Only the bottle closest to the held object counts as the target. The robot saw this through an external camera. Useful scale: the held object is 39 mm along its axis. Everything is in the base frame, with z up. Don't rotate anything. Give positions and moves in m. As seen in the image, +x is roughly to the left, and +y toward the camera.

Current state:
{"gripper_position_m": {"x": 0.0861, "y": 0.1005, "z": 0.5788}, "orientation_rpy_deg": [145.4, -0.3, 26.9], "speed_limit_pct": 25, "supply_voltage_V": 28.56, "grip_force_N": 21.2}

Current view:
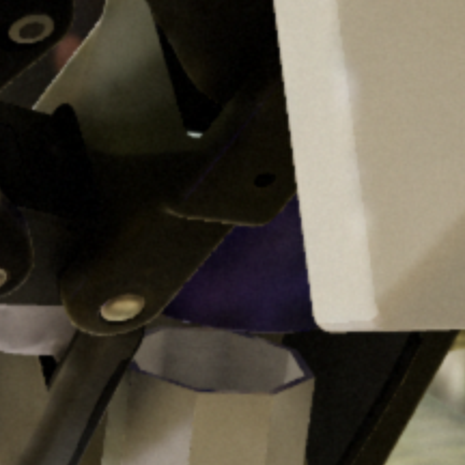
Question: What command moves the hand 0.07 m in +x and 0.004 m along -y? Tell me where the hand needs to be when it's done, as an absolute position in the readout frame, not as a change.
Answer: {"x": 0.1561, "y": 0.0965, "z": 0.5788}
